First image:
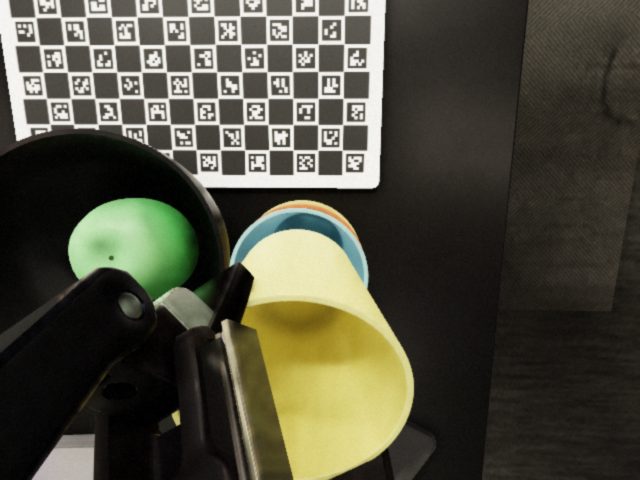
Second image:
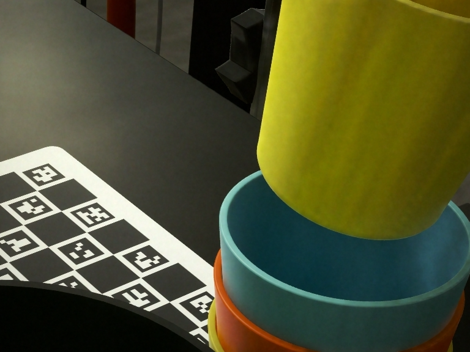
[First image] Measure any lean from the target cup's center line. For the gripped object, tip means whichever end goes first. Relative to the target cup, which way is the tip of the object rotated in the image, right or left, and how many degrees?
Left, 6.6 degrees
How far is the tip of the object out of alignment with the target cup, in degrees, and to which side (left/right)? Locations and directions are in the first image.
6.6 degrees, left
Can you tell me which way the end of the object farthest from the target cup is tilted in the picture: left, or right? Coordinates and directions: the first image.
Right
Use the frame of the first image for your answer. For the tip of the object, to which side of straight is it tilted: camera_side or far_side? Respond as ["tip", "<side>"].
["tip", "camera_side"]
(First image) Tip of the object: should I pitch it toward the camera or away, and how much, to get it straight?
Away, 9.1°
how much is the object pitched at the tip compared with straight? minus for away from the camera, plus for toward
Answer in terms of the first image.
+9.1°
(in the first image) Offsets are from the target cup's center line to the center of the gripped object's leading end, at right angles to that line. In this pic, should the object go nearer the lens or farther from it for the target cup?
Farther
